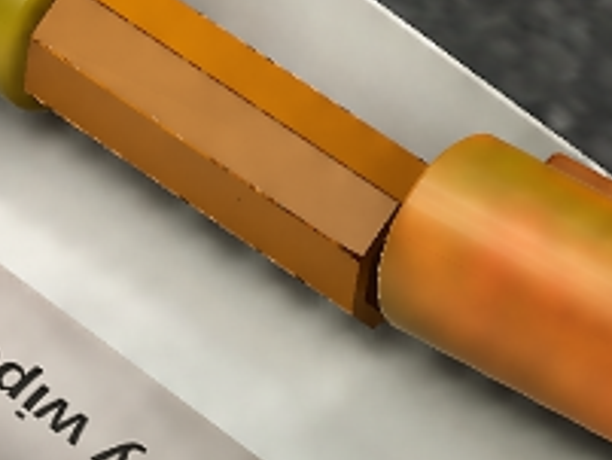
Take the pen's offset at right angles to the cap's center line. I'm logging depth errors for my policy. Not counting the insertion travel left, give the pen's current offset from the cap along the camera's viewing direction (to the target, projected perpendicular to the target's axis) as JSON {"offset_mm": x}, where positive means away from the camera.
{"offset_mm": 2.0}
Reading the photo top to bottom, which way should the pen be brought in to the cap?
Toward the top
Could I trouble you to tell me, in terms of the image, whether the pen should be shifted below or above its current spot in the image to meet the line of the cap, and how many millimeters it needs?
Above, 2.7 mm
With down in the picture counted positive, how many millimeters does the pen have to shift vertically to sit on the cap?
-2.7 mm
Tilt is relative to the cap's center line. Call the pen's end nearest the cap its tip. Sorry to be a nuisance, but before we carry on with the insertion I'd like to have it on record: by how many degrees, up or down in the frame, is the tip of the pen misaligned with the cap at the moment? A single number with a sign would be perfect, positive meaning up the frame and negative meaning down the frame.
-5°
